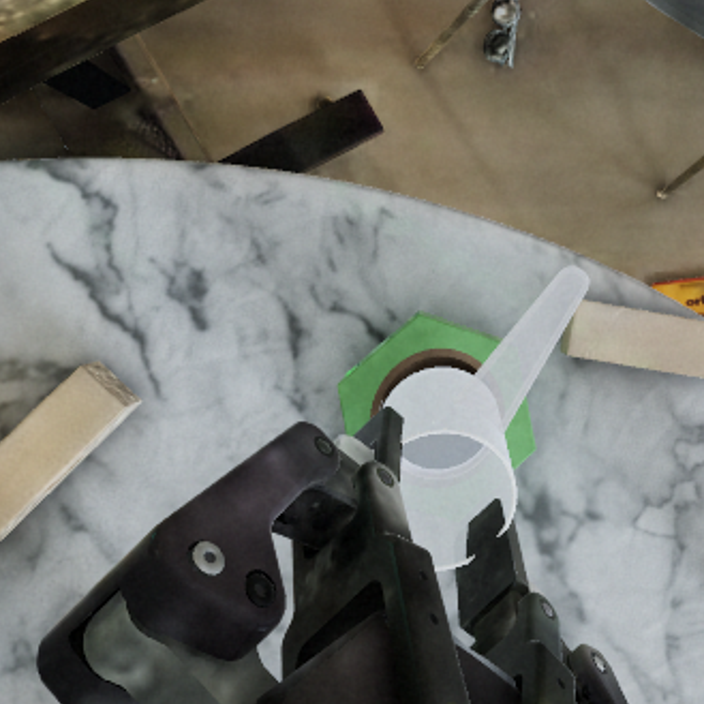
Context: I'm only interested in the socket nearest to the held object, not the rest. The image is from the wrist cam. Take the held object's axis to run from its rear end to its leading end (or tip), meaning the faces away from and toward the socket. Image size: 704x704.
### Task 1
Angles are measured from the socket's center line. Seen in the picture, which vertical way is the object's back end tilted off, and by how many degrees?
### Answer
Down, 16°

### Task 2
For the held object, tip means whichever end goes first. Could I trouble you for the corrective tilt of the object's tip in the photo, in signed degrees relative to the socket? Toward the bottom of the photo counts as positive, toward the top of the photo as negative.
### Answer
+16°
